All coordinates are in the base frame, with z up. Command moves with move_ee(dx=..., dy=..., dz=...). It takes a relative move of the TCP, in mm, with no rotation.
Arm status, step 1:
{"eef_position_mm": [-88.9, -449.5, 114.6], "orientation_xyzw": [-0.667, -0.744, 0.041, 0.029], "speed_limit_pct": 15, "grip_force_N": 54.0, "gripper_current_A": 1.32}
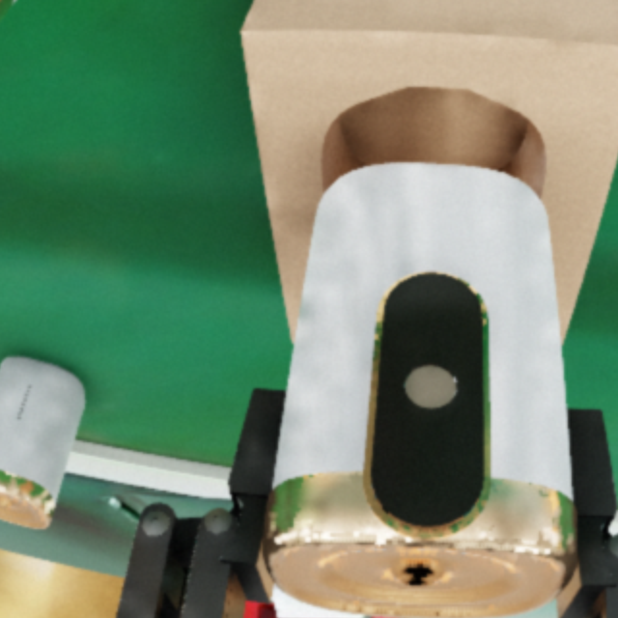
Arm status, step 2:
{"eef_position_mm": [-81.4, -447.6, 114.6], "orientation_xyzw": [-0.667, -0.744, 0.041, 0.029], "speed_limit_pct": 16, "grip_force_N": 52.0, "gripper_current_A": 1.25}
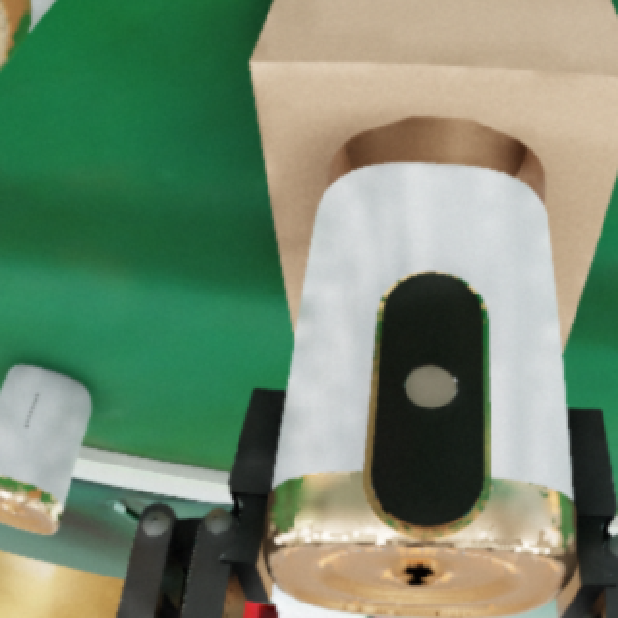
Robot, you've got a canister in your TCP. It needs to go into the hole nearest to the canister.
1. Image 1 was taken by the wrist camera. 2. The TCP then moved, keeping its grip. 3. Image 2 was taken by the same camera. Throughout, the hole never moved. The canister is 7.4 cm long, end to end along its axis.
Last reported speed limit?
16%
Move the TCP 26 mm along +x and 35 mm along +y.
move_ee(dx=26.0, dy=35.0, dz=0.0)
